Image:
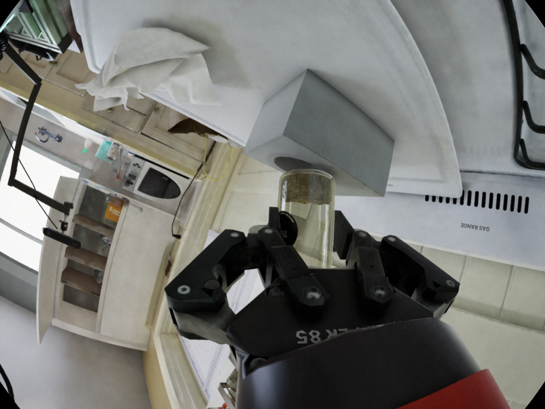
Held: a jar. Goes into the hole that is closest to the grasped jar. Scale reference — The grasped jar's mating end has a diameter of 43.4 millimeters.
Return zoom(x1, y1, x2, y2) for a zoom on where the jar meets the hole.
zoom(260, 120, 450, 310)
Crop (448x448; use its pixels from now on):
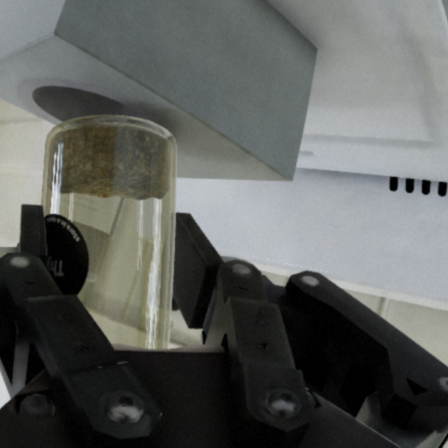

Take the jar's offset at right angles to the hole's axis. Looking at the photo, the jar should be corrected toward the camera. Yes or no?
No

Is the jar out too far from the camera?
No

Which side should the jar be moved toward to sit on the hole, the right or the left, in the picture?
left

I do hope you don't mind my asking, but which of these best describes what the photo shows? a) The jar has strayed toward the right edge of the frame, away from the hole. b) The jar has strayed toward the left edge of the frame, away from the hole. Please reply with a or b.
a

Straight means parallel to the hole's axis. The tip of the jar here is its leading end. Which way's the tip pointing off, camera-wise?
Away from the camera.

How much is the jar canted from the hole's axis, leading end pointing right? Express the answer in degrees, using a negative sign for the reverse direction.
-15

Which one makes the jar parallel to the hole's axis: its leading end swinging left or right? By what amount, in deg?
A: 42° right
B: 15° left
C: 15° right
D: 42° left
C
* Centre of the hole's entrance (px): [94, 116]
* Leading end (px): [111, 132]
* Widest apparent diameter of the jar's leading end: 121 px
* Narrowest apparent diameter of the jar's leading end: 36 px
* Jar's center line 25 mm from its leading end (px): [108, 206]
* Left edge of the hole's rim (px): [31, 95]
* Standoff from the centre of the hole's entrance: 6.5 mm
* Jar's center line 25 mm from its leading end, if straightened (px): [88, 203]
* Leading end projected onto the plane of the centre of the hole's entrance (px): [117, 114]
